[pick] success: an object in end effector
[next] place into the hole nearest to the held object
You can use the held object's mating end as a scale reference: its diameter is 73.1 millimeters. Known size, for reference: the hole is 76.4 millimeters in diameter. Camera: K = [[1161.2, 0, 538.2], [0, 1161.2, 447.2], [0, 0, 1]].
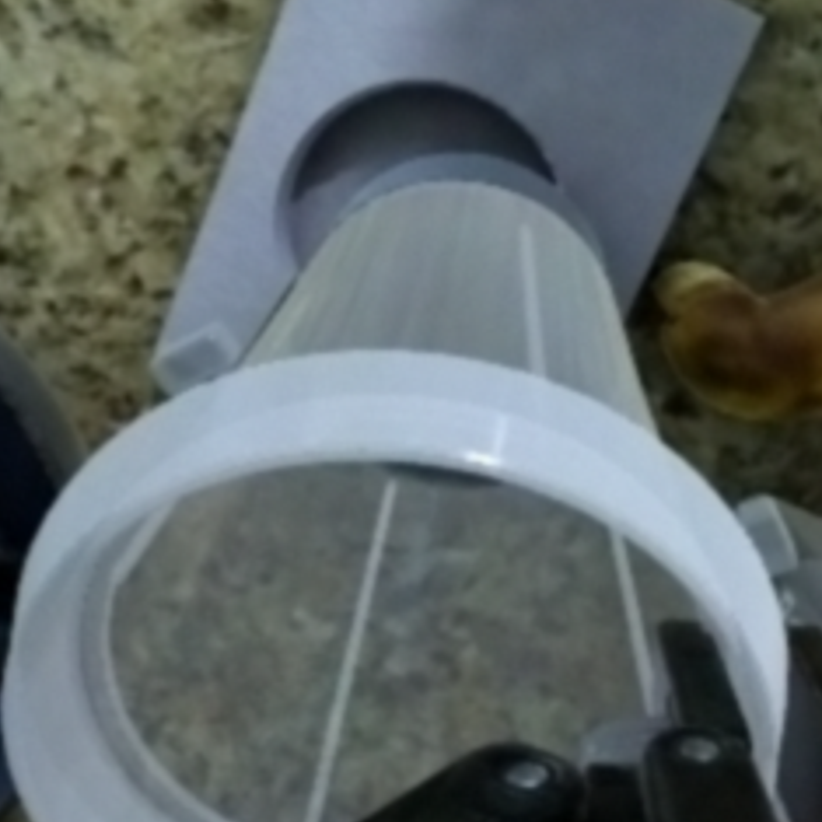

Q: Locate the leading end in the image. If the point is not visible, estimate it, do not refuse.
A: (464, 293)
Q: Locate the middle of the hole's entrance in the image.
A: (421, 233)
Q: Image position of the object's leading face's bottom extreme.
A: (468, 419)
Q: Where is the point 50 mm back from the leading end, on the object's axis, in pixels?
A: (451, 385)
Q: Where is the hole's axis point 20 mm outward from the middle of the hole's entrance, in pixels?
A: (417, 239)
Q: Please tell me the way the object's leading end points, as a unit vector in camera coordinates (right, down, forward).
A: [0.00, -0.50, 0.87]
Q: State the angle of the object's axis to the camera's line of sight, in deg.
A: 23 degrees
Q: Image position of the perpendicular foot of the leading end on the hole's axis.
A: (417, 239)
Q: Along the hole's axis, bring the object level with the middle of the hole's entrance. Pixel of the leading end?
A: (465, 284)
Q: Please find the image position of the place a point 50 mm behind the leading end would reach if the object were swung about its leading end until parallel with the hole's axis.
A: (458, 322)
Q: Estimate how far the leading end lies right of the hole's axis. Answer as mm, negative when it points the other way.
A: 11.1
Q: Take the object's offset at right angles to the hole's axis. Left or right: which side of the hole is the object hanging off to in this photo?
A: right
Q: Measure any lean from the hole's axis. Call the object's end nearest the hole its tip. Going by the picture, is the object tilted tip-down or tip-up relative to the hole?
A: tip-up
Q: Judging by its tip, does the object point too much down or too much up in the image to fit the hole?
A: up
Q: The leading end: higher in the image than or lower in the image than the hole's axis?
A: lower
